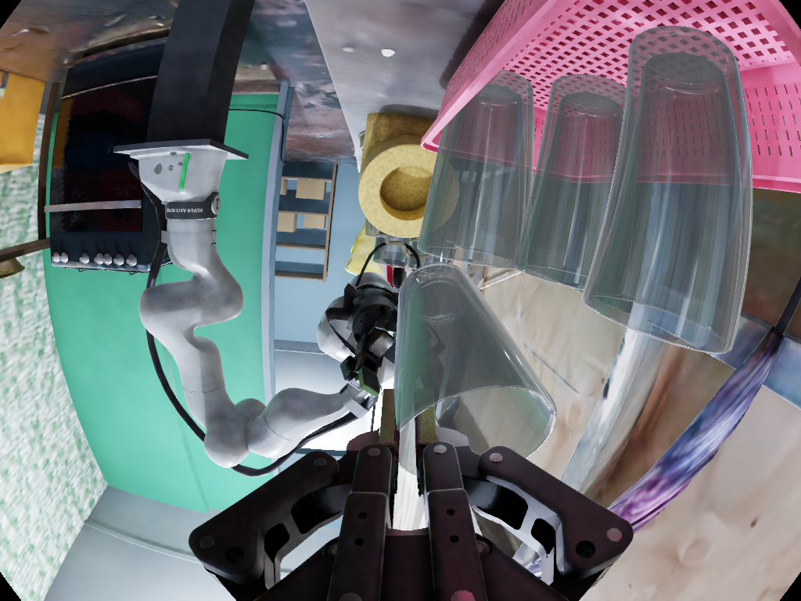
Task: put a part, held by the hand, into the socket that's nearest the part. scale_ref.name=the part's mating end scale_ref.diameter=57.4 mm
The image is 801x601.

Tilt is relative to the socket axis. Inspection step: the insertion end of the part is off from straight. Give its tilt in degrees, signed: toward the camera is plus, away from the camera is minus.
-7°

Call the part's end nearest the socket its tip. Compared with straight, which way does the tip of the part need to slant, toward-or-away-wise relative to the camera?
Toward the camera

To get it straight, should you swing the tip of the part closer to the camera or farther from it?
closer

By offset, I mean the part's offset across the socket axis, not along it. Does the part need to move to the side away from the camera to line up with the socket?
No

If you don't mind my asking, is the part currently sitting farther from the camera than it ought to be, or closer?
farther

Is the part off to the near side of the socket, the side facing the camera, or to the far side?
far
